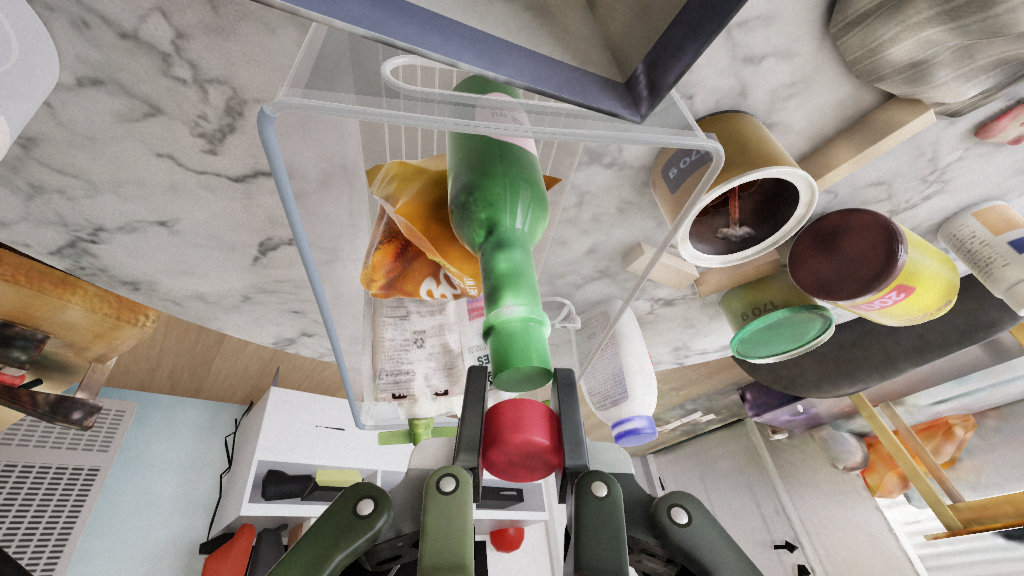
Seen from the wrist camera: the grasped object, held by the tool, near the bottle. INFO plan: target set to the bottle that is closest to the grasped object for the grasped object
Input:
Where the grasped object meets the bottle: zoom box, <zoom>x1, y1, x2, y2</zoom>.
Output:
<zoom>450, 340, 600, 490</zoom>
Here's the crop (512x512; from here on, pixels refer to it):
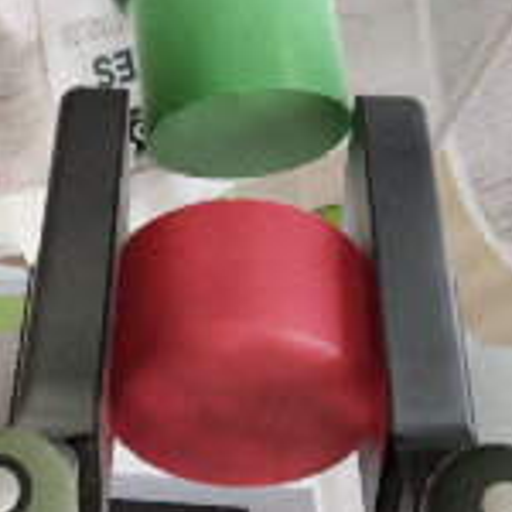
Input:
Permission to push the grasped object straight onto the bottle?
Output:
Not yet. Tilt the grasped object's tail end 7° to the right and 18° away from the viewer, pivoting on its leading end. Shift the grasped object 2.7 mm to the right and 2.3 mm away from the viewer. Then push it straight on.
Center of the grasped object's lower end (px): (240, 281)
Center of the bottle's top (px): (249, 137)
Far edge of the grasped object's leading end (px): (246, 358)
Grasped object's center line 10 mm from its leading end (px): (238, 376)
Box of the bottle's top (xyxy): [145, 88, 352, 181]
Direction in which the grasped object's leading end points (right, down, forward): [0.03, -0.58, 0.81]
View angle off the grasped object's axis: 53°
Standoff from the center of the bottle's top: 15.3 mm
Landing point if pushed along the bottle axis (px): (221, 131)
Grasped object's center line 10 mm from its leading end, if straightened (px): (254, 390)
